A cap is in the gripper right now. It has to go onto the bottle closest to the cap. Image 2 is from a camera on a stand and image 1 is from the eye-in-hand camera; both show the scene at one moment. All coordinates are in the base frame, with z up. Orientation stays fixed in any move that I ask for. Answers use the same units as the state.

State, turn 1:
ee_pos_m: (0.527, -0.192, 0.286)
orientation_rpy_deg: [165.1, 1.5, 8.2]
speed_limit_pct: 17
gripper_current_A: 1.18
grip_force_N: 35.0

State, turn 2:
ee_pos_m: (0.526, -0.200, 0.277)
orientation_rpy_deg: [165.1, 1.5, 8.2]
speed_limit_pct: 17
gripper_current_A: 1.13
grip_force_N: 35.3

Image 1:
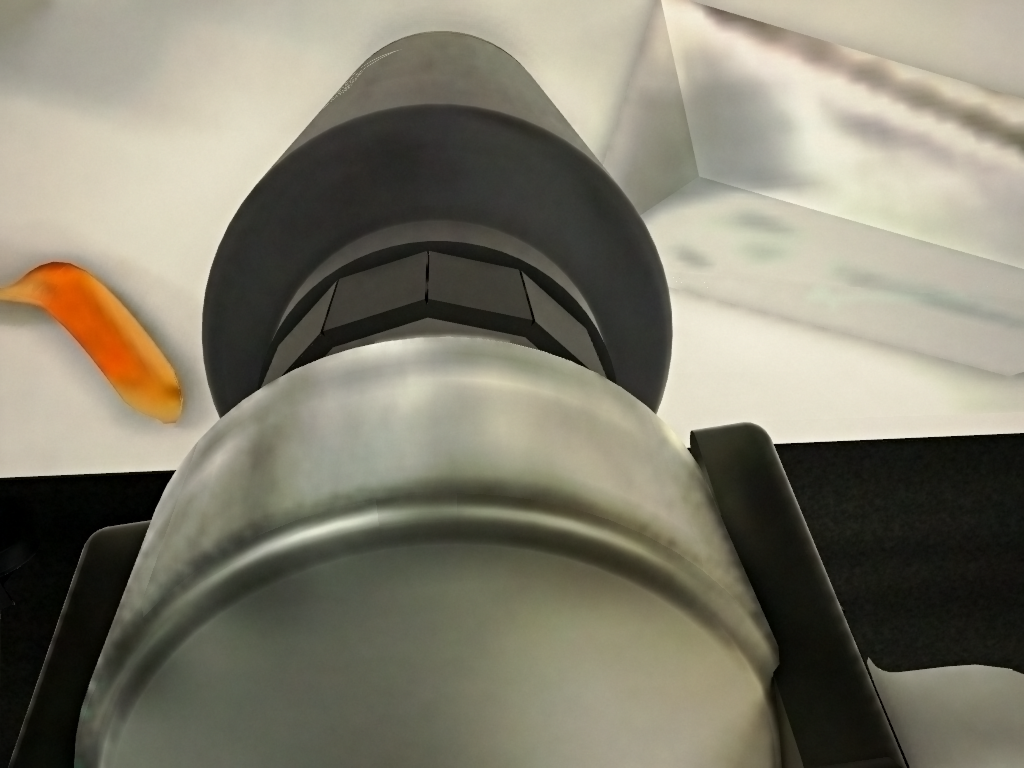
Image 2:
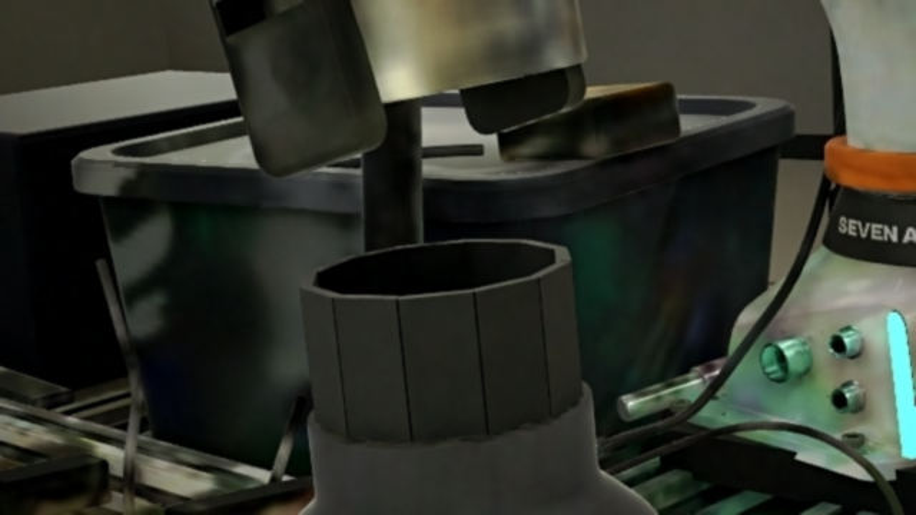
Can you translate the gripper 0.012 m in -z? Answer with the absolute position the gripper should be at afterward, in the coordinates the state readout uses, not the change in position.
(0.526, -0.200, 0.265)
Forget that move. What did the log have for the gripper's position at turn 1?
(0.527, -0.192, 0.286)
